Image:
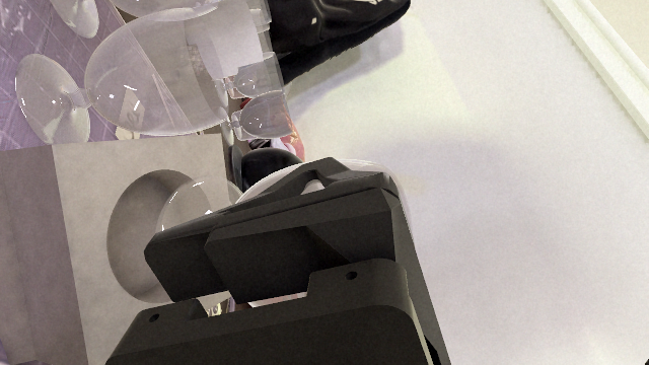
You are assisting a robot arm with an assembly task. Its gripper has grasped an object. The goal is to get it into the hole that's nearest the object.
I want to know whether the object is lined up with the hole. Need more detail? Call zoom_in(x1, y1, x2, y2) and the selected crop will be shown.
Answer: zoom_in(0, 75, 290, 365)
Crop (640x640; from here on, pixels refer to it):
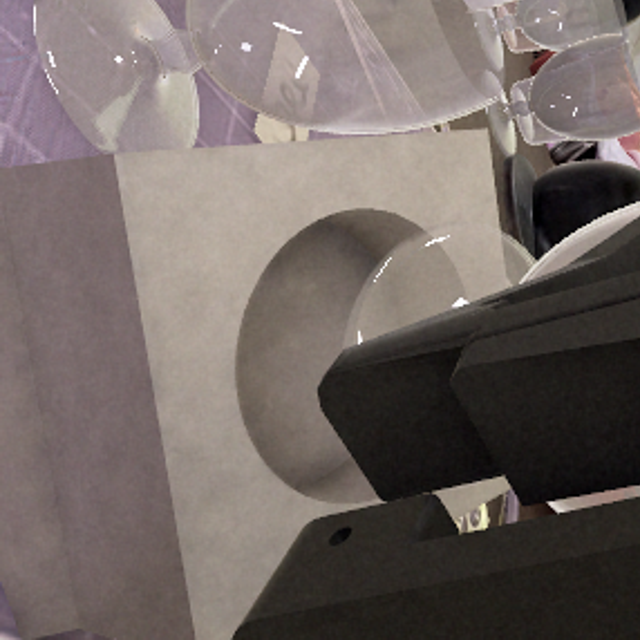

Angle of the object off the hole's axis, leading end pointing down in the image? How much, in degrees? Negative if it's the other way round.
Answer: -2

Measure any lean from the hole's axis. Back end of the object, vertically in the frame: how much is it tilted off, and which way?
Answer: 2°, down

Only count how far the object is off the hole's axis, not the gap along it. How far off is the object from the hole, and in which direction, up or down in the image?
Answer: 0.9 mm up

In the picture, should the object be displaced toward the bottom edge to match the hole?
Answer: Yes

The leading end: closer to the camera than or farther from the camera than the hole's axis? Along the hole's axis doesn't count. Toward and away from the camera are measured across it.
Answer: farther

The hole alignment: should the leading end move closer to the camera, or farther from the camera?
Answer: closer

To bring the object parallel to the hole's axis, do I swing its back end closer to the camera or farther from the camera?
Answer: farther
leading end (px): (461, 354)
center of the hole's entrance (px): (370, 353)
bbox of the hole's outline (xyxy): [235, 209, 473, 503]
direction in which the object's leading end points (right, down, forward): [-0.80, 0.01, 0.60]
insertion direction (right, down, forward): [-0.88, 0.03, 0.48]
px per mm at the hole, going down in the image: 4.3
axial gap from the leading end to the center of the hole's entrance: 6.5 mm
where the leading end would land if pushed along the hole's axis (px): (442, 353)
